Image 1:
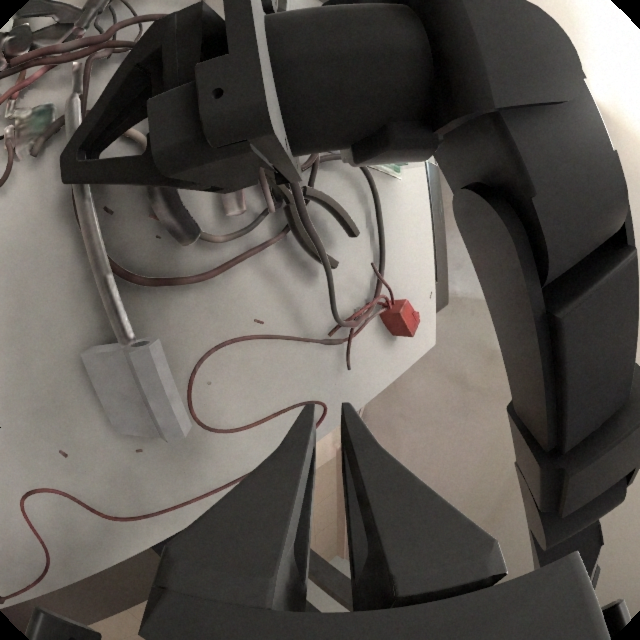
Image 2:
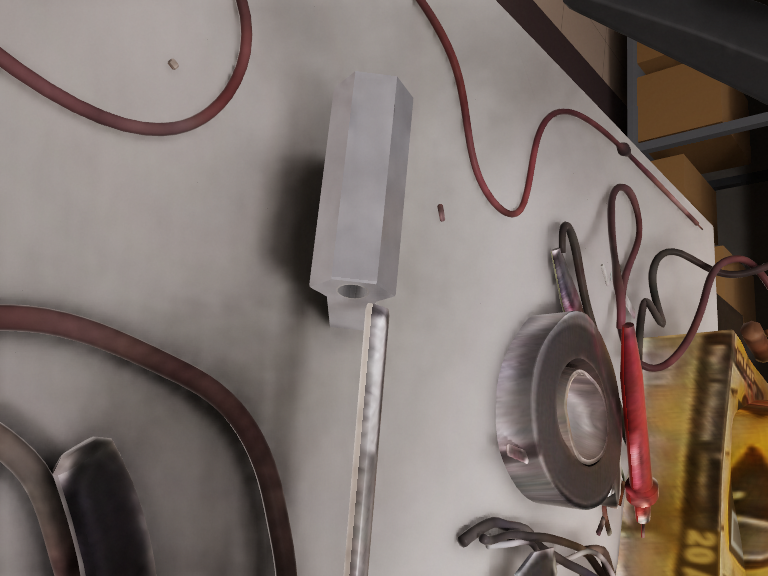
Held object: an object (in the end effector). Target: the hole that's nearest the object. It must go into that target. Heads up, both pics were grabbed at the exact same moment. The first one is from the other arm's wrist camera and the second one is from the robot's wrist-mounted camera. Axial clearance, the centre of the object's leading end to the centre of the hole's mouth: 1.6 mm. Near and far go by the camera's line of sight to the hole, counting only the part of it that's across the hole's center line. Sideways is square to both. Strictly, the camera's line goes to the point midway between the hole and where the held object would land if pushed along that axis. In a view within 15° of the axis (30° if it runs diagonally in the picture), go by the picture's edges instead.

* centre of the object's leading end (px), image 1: (129, 346)
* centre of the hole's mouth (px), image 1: (140, 343)
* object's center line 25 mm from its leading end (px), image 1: (109, 295)
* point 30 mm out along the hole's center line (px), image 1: (122, 283)
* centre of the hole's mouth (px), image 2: (352, 291)
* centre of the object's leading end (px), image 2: (377, 303)
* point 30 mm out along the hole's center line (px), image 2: (338, 421)
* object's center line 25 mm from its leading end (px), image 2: (368, 410)
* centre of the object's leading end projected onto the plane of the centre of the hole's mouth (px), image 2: (378, 296)
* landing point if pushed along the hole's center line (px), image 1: (130, 349)

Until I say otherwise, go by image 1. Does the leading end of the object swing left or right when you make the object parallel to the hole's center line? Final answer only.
left

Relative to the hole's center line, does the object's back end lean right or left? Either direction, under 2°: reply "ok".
left

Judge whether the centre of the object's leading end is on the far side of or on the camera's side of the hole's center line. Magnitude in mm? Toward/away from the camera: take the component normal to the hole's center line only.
camera's side, 3.4 mm

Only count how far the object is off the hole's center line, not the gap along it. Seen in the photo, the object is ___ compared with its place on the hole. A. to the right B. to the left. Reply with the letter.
B

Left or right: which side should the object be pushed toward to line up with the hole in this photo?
right

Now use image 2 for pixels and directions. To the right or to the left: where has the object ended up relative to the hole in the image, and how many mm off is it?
To the right, 6.1 mm
